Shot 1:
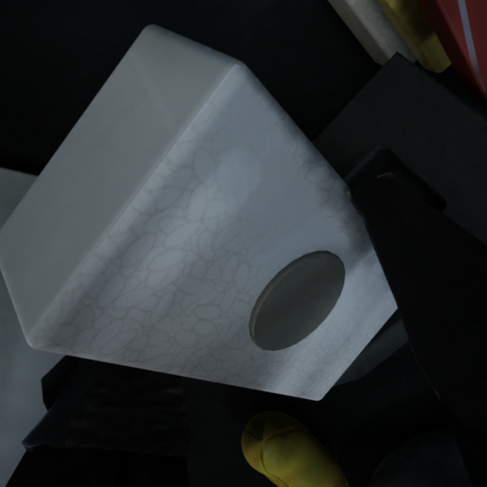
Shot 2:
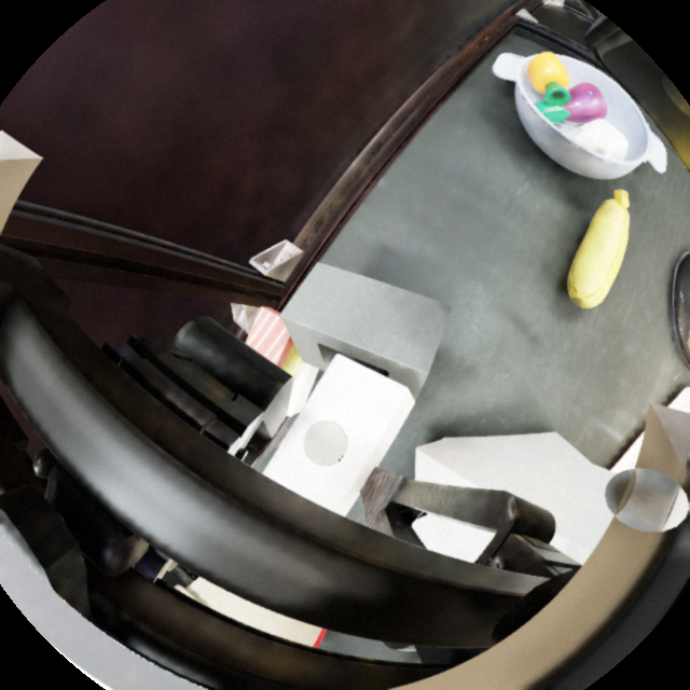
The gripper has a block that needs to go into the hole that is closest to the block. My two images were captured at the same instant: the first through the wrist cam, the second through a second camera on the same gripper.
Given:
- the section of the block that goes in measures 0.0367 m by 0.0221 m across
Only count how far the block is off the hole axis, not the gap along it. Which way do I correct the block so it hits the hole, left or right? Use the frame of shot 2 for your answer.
left

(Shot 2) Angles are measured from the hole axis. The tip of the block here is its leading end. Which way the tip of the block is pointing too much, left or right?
It points too much to the right.

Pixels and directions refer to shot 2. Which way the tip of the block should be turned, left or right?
It should be turned to the left.

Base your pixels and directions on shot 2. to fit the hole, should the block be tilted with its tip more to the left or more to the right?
left

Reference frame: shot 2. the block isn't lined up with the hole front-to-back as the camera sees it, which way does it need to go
back, away from the camera

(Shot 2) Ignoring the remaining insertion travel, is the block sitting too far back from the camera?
No.

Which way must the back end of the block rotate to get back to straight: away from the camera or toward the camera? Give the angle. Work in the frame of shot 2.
Toward the camera, 11°

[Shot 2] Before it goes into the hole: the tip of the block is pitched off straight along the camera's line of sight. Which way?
Toward the lens
